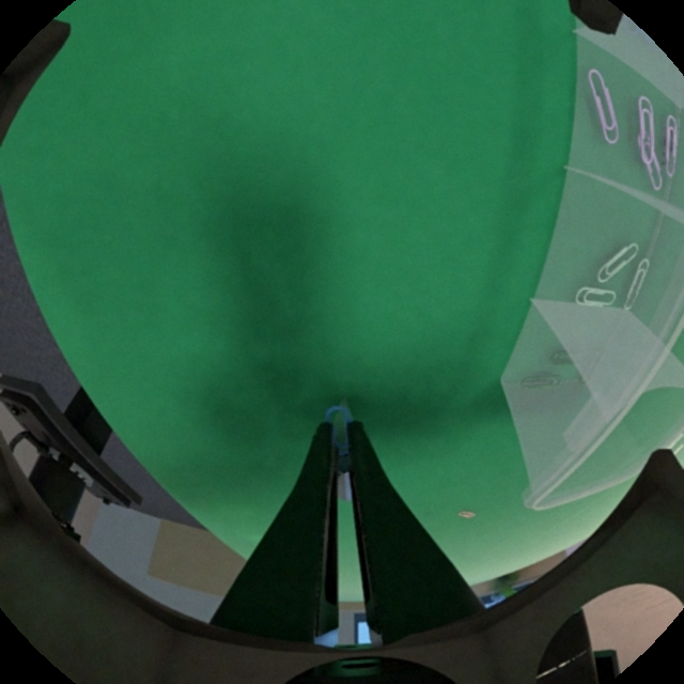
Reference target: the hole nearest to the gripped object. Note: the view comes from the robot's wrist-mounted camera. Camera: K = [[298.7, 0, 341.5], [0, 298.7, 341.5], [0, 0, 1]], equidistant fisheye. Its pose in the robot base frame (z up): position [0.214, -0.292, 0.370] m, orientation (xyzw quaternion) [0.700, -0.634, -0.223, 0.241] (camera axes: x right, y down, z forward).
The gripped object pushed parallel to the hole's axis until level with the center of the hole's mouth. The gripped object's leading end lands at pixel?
[342, 458]
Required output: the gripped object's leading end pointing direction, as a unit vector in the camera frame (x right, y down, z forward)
[0.04, 0.81, 0.59]
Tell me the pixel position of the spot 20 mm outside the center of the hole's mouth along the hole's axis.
[342, 425]
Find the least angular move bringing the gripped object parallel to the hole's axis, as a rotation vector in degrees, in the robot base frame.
[0, -2, 0]
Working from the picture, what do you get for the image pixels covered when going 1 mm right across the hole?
2.5
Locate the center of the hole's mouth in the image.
[344, 454]
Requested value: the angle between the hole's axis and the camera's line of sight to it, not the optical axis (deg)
30°
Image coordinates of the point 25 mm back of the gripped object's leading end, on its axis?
[339, 413]
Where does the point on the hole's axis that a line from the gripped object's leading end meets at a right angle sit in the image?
[343, 450]
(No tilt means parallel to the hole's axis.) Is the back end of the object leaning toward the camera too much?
No
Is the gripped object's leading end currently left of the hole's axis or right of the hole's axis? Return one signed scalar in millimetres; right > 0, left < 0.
-0.7
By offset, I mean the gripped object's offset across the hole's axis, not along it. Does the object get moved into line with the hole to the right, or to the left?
right
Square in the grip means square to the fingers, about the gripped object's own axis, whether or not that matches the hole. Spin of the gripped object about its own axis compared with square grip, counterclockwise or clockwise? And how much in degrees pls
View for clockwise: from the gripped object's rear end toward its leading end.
clockwise, 1°
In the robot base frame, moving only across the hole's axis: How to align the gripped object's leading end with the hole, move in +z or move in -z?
-z
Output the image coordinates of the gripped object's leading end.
[342, 454]
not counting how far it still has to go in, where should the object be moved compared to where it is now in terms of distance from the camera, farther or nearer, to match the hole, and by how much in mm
farther, 1.8 mm
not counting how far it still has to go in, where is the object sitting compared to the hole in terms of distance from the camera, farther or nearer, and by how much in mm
nearer, 1.8 mm
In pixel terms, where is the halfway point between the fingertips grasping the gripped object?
[340, 431]
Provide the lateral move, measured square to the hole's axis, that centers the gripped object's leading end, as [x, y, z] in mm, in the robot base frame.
[0.1, -0.6, -1.9]
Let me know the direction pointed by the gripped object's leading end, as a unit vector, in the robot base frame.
[-0.99, -0.14, 0.03]
